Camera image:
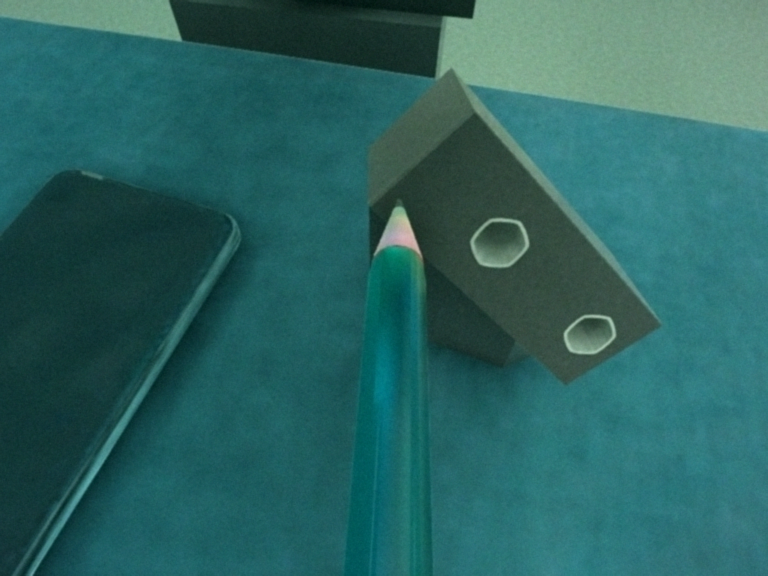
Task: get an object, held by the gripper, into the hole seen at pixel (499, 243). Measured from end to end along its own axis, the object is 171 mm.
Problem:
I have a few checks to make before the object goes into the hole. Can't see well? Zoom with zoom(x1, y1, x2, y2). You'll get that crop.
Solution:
zoom(120, 0, 590, 470)
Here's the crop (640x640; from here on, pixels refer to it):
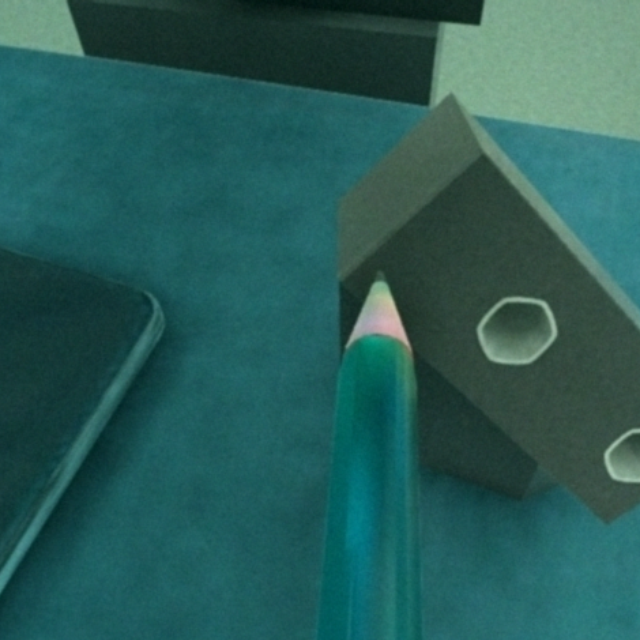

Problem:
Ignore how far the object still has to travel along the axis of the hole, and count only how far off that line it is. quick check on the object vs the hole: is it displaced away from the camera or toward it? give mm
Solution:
toward the camera, 17.1 mm

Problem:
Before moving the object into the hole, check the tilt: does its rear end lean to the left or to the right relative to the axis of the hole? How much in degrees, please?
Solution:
6° left

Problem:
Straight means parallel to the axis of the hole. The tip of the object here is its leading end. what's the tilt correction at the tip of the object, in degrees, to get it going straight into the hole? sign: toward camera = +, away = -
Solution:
-7°

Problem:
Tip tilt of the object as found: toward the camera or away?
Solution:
As found, the tip is tilted 7° toward the camera.
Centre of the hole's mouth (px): [517, 331]
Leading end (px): [380, 272]
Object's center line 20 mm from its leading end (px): [376, 393]
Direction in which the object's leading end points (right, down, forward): [0.04, -0.68, 0.74]
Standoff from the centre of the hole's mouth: 7.8 mm
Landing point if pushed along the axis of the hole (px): [377, 245]
